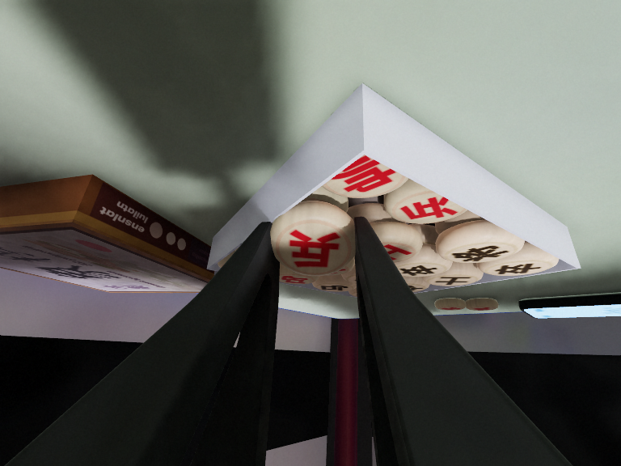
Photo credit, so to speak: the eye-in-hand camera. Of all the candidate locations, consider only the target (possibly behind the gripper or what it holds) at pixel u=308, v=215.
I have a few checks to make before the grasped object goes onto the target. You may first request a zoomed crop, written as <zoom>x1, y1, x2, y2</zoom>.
<zoom>210, 120, 400, 310</zoom>
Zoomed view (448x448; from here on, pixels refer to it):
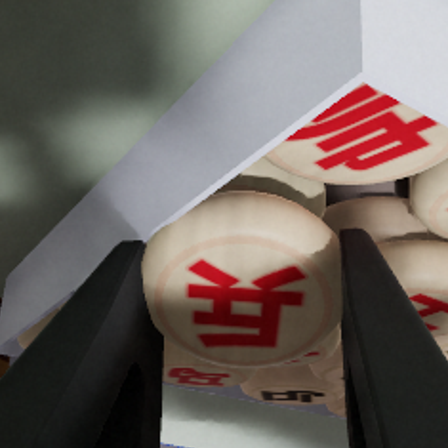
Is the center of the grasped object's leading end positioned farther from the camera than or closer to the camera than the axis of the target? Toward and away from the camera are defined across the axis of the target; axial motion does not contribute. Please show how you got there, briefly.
Leading end at (245, 264), target at (231, 224)
Gap along the axis ≈ 8.1 mm
Pushed straight on, it lands at (248, 210)
Its miss has a component of 14.7 px closer to the camera
Scale that way ≈ 3.26 px/mm
Offset = 14.7 / 3.26 = 4.5 mm
Answer: closer
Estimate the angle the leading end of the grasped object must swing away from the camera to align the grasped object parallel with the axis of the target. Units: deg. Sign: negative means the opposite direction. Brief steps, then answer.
If it were straight, the grasped object would be seen about 67° from end-on
It's seen about 40° from end-on
Its tail end leans 67 - 40 = 27° closer to the camera, so its leading end points farther from the camera
Answer: -27
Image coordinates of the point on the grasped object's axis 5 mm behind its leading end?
(244, 290)
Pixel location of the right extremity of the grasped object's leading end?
(341, 271)
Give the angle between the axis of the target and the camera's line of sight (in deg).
63
